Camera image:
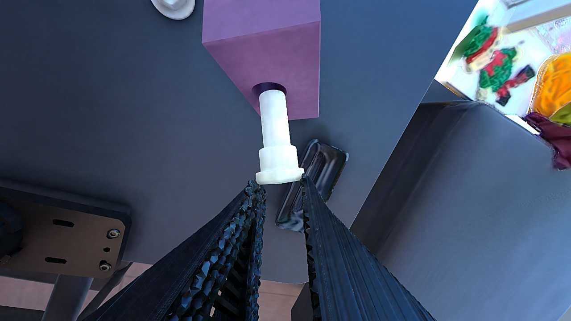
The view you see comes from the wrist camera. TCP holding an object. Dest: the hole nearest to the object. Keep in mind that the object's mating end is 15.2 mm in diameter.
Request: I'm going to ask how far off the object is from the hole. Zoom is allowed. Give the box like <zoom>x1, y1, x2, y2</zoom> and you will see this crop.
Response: <zoom>210, 50, 360, 200</zoom>
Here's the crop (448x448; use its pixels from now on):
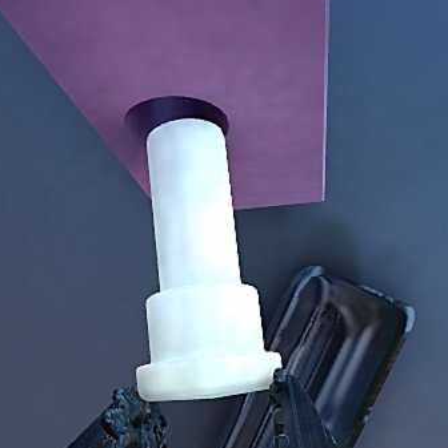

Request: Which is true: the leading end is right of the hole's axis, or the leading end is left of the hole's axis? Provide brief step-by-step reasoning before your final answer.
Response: Leading end at [185, 136], hole at [176, 127]
Gap along the axis ≈ 3.2 mm
Pushed straight in, it lands at [184, 121]
Its miss has a component of 8.5 px right
Scale that way ≈ 5.04 px/mm
Offset = 8.5 / 5.04 = 1.7 mm
Final answer: right

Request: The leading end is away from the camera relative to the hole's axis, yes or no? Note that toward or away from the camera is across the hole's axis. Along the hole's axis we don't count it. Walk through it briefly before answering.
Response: Leading end at [185, 136], hole at [176, 127]
Gap along the axis ≈ 3.2 mm
Pushed straight in, it lands at [184, 121]
Its miss has a component of 5.9 px toward the camera
Scale that way ≈ 2.75 px/mm
Offset = 5.9 / 2.75 = 2.1 mm
Final answer: no

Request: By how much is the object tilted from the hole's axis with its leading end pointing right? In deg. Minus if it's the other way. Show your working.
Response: Leading end at [185, 136]
50 mm back along its center line: [211, 391]
If it were straight, that would be at [190, 392]
The difference has a component of 21.7 px right
At about 5.47 px/mm, that's 21.7 / 5.47 = 4.0 mm
Its rear end leans asin(4.0 / 50) = 5° that way, so its leading end points left
Final answer: -5
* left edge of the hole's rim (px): [122, 126]
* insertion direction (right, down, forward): [-0.03, -0.99, 0.15]
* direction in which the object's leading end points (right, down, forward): [-0.11, -0.99, 0.12]
